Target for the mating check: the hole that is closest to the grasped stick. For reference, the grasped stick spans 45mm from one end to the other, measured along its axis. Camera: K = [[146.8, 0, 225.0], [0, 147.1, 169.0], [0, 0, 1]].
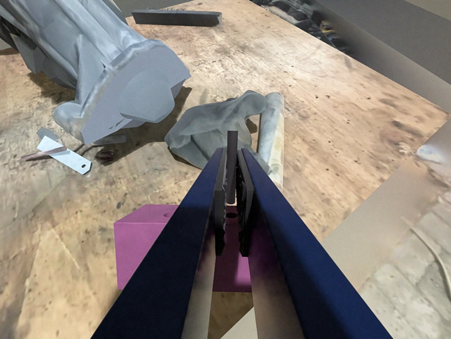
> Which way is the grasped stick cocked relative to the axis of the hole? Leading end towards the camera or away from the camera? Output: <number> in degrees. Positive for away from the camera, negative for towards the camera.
13
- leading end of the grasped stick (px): [230, 202]
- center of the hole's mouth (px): [231, 215]
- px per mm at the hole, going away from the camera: 0.6
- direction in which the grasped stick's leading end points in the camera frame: [-0.01, 0.95, 0.31]
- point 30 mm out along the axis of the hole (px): [231, 171]
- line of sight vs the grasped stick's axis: 59°
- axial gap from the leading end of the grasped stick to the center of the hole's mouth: 10.5 mm
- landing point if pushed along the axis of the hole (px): [230, 217]
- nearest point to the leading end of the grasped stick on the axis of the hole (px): [231, 200]
